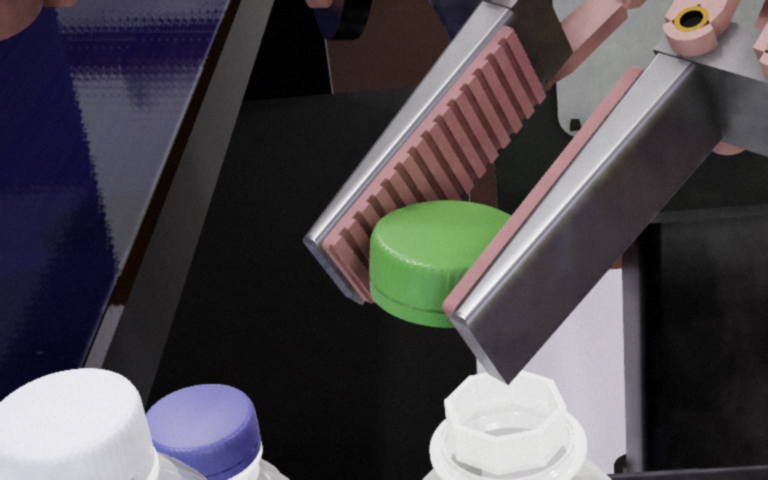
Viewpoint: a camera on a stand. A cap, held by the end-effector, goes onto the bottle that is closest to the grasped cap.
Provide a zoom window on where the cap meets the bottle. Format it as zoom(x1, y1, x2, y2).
zoom(300, 70, 710, 480)
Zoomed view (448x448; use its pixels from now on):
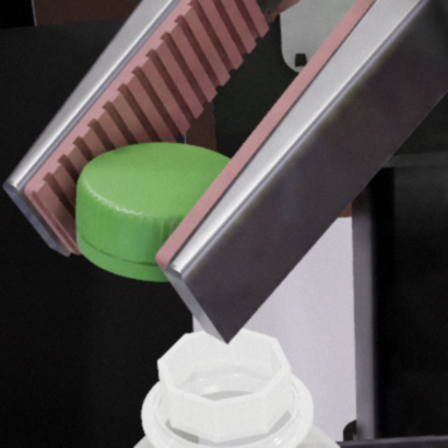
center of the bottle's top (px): (223, 364)
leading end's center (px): (162, 238)
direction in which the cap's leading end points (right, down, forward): [-0.01, 0.90, 0.44]
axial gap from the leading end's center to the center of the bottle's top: 29.0 mm
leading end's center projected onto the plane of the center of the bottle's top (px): (176, 377)
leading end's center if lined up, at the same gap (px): (212, 225)
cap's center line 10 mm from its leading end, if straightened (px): (157, 186)

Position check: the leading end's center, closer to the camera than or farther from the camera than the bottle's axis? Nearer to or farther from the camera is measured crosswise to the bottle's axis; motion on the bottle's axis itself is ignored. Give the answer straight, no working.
closer

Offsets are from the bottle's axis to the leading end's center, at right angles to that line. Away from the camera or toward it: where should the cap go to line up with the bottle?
Away from it

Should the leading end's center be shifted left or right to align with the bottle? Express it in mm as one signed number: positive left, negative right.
-8.5

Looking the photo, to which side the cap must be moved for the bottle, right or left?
Right

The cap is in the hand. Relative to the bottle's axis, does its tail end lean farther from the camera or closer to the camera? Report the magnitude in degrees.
3° farther

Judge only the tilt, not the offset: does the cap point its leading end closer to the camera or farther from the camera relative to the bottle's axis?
closer
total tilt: 7°
